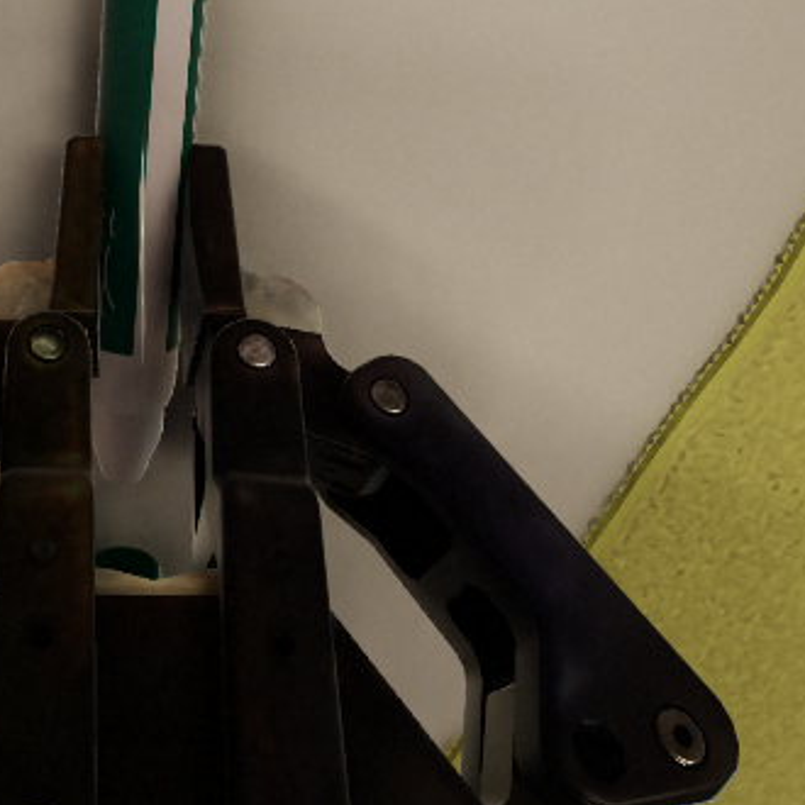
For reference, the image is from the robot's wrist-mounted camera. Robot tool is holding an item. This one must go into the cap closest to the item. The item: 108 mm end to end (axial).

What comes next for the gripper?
Tilt the item's tail end 3° left, pivoting on its leading end. Shift the item 1.6 mm away from the camera. Then slide it straight in.
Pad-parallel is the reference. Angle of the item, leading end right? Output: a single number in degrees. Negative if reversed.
0
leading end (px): (122, 473)
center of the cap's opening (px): (121, 569)
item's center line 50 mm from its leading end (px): (139, 227)
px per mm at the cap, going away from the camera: 3.1
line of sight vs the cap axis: 55°
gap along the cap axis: 22.5 mm
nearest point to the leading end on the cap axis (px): (121, 469)
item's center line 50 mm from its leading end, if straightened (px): (123, 225)
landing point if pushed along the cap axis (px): (121, 574)
